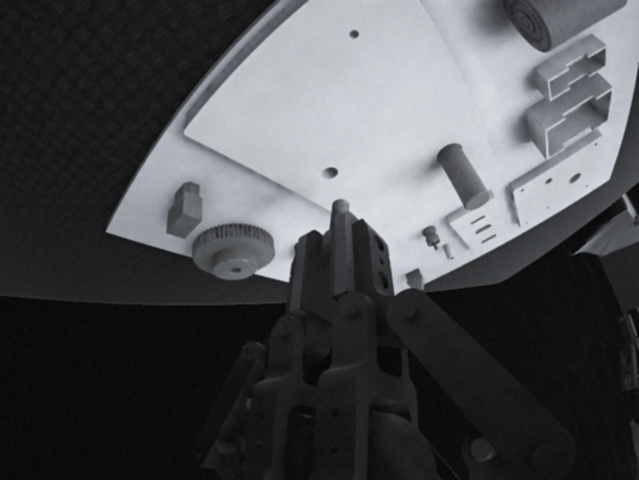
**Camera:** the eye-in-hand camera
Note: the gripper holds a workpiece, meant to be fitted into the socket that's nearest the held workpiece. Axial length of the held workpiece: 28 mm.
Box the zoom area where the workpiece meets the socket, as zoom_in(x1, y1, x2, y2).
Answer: zoom_in(280, 110, 390, 220)
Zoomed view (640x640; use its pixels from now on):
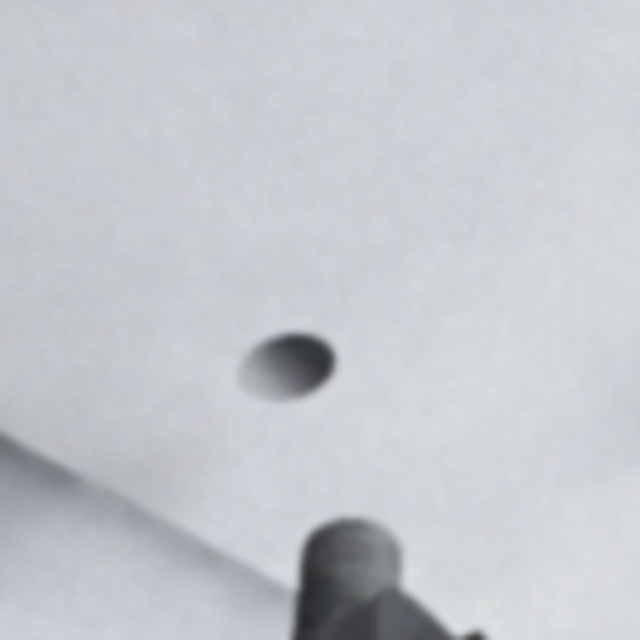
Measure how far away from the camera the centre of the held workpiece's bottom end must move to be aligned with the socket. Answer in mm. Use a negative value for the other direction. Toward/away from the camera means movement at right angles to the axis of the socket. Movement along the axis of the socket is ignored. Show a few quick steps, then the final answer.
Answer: Leading end at (352, 554), socket at (285, 370)
Gap along the axis ≈ 25.3 mm
Pushed straight in, it lands at (281, 328)
Its miss has a component of 40.9 px closer to the camera
Scale that way ≈ 7.39 px/mm
Offset = 40.9 / 7.39 = 5.5 mm
So: 5.5
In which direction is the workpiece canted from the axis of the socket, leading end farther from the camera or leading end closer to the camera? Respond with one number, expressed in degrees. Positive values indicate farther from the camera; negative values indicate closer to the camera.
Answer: 15
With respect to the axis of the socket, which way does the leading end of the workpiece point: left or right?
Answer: right
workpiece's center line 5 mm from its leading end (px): (348, 597)
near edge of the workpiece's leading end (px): (344, 517)
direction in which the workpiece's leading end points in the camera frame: [0.11, -0.76, 0.64]
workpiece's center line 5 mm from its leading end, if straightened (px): (367, 604)
